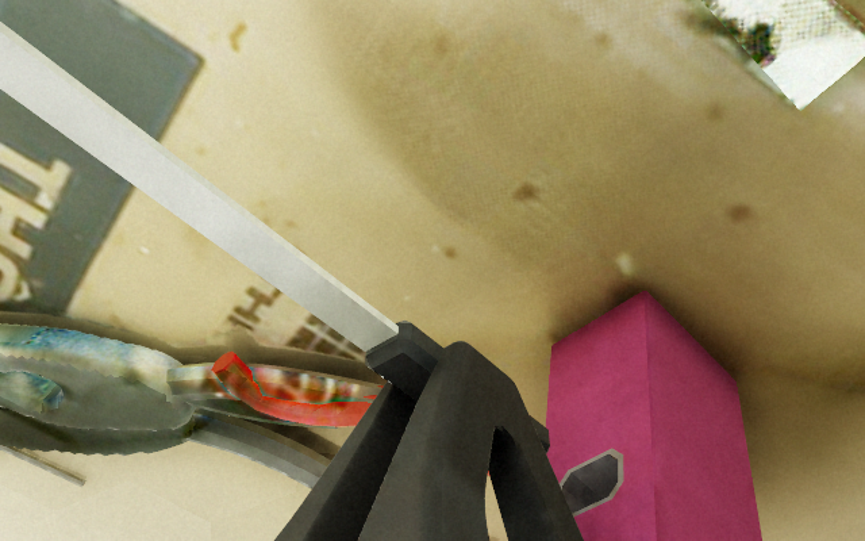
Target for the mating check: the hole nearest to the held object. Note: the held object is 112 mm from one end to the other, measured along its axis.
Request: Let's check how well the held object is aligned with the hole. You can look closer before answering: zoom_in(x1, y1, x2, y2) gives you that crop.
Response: zoom_in(480, 351, 670, 541)
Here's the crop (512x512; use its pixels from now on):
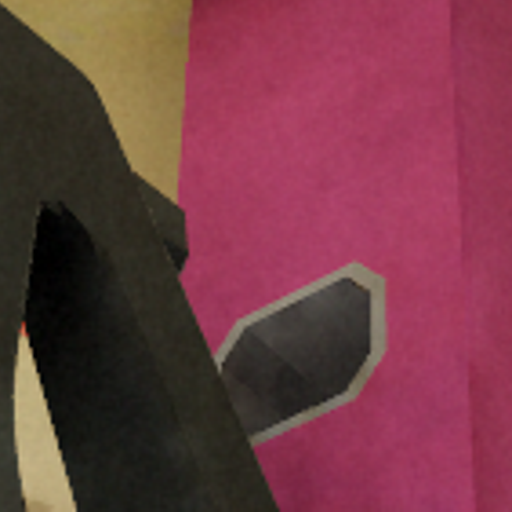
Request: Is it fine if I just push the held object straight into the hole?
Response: No. Tilt the held object's rear end 3° toward the top of the picture and 13° away from the viewer, pivoting on its leading end. Shift the held object 2.1 mm toward the top of the picture. Then push it straight in.
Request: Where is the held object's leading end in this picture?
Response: (140, 269)
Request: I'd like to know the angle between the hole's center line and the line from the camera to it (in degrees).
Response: 54
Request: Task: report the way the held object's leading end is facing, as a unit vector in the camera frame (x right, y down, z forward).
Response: [0.65, 0.54, 0.54]
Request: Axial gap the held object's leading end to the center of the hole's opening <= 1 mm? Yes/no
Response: no
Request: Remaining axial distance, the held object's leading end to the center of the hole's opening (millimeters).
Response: 13.3 mm
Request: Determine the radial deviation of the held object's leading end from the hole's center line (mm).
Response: 2.1
